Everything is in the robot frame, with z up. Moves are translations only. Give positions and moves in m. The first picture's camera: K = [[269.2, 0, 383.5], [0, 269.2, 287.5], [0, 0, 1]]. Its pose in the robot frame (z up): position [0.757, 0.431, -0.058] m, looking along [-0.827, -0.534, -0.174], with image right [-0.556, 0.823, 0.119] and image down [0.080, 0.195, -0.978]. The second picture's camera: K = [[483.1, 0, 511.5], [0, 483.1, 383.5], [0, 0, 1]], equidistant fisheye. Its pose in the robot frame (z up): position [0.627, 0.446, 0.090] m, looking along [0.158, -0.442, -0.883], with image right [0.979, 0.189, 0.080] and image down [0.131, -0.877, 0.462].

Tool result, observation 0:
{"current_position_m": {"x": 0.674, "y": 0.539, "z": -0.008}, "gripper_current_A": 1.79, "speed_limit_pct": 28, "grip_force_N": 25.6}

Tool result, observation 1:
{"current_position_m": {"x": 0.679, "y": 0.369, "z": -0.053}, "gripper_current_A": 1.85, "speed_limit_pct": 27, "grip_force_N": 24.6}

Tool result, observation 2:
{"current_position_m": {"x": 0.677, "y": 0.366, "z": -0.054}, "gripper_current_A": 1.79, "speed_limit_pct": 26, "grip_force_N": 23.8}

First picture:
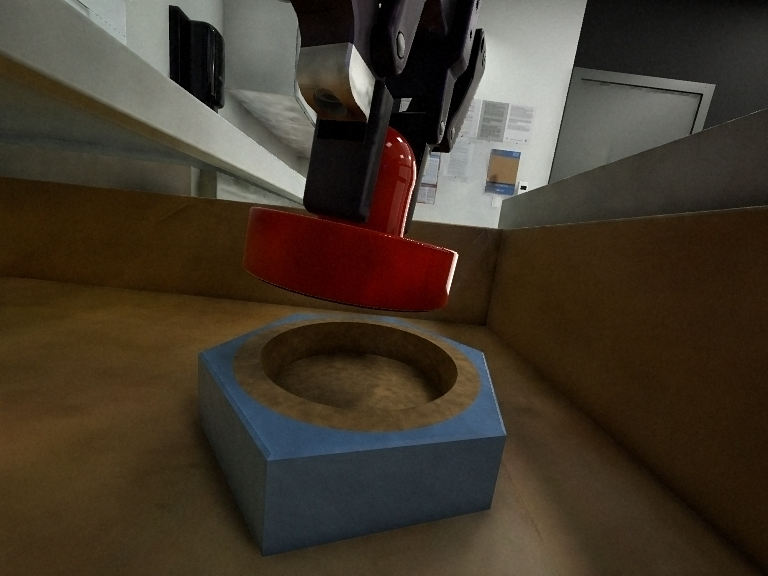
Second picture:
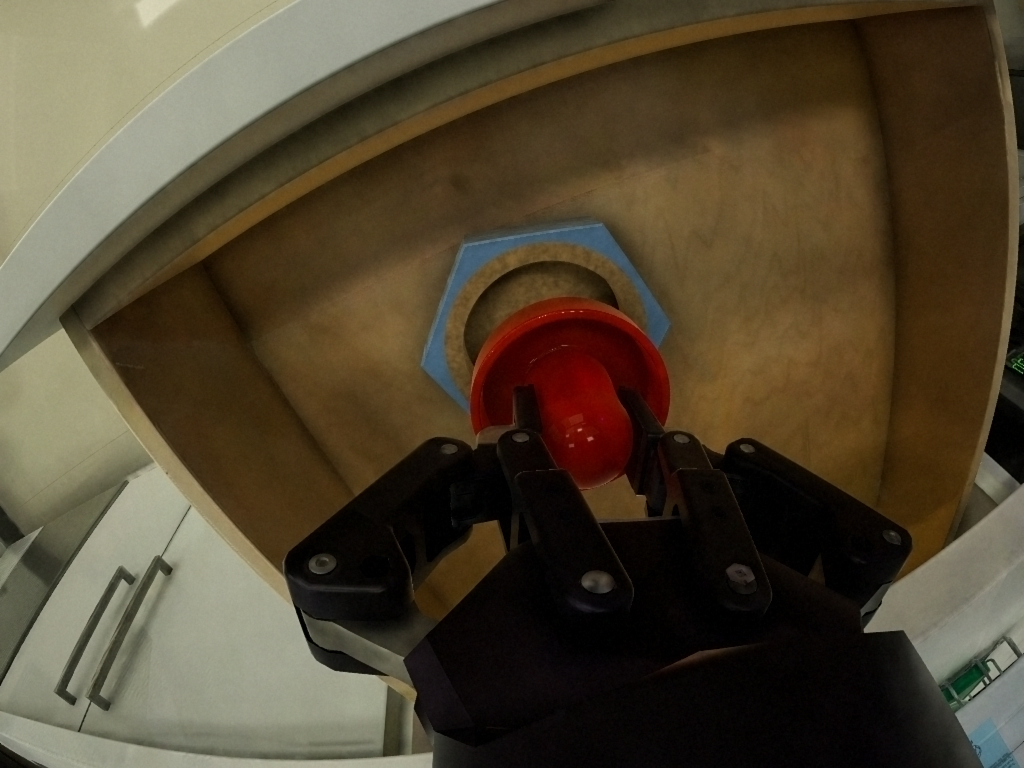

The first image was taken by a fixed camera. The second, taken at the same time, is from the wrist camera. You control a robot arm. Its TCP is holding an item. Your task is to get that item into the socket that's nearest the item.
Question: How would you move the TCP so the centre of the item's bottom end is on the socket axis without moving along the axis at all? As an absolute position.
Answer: {"x": 0.673, "y": 0.372, "z": -0.054}
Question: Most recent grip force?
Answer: 23.8 N
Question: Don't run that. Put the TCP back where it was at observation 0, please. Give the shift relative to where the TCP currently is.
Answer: {"x": -0.003, "y": 0.173, "z": 0.046}
